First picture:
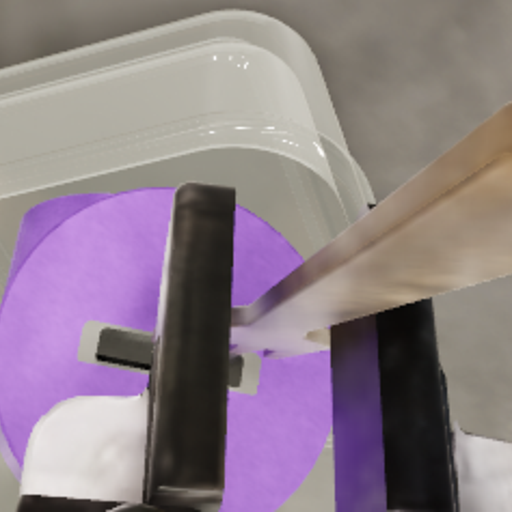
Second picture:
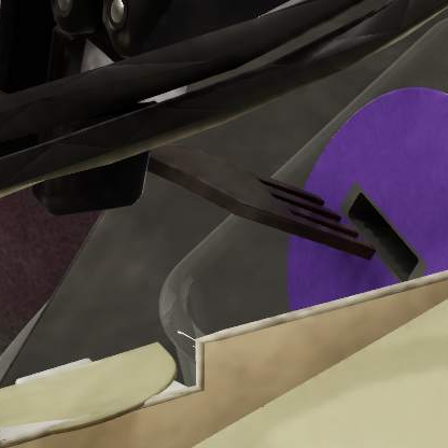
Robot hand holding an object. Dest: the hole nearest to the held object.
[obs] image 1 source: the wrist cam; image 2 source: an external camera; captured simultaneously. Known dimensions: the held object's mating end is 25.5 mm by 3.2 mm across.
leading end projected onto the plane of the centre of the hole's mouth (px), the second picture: [359, 231]
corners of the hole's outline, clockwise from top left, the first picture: [101, 326], [244, 354], [239, 388], [94, 360]
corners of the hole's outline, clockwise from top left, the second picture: [360, 191], [419, 260], [404, 284], [346, 214]
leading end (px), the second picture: [344, 227]
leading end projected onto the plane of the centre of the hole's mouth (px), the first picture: [210, 346]
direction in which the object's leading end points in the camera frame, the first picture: [-0.10, 0.28, 0.96]
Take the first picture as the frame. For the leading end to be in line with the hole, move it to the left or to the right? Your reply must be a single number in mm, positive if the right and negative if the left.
-7.9
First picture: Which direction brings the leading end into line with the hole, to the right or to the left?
left
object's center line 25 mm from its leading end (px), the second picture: [266, 200]
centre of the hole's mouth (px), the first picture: [170, 357]
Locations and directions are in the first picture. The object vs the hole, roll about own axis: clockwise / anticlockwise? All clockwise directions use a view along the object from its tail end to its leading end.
anticlockwise
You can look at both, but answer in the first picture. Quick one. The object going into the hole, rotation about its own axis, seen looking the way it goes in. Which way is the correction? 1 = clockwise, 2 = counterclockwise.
1
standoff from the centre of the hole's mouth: 4.6 mm
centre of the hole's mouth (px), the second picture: [382, 236]
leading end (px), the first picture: [215, 343]
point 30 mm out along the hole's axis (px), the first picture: [202, 336]
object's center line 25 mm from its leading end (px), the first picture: [235, 334]
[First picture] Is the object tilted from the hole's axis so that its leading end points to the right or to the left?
right
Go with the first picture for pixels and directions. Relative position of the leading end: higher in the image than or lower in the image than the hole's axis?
higher
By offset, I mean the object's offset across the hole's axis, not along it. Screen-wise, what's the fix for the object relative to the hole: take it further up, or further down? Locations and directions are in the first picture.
Take it further down on the screen.
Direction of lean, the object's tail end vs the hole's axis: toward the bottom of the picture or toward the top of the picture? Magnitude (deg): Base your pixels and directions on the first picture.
4° down
